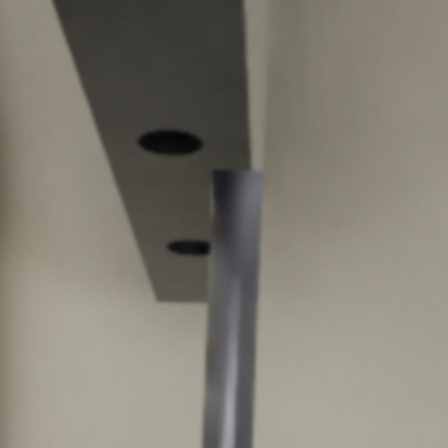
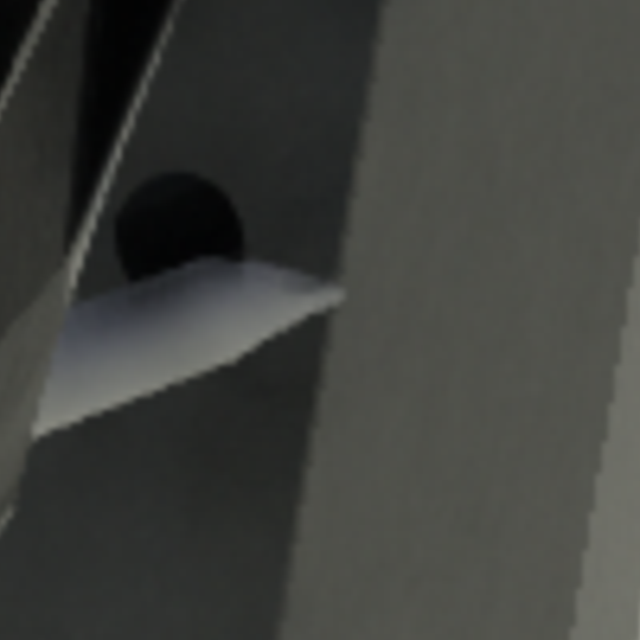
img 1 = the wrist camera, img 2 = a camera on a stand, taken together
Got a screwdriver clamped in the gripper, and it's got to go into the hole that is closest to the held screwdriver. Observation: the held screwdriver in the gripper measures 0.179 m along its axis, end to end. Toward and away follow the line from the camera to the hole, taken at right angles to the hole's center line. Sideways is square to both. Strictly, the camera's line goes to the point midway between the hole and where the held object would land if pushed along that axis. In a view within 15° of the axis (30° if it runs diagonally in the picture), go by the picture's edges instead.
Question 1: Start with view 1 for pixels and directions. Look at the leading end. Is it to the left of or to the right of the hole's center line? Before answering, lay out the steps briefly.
Leading end at (237, 172), hole at (170, 143)
Gap along the axis ≈ 2.9 mm
Pushed straight in, it lands at (238, 144)
Its miss has a component of 68.1 px to the right
Scale that way ≈ 9.83 px/mm
Offset = 68.1 / 9.83 = 6.9 mm
Final answer: Right
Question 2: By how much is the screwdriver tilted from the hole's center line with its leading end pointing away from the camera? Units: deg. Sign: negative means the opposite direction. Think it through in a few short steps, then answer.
If it were straight, the screwdriver would be seen about 70° from end-on
It's seen about 68° from end-on
Its rear end leans 70 - 68 = 2° nearer to the camera, so its leading end points further from the camera
Final answer: 2
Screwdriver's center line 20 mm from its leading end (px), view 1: (230, 365)
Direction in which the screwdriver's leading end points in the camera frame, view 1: [0.04, -0.99, 0.16]
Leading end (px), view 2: (293, 280)
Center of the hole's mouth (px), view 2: (179, 239)
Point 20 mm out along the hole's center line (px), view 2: (38, 296)
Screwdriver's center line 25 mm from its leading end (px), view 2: (123, 344)
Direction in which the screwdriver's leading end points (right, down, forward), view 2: [0.25, -0.16, 0.95]
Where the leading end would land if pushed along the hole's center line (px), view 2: (313, 272)
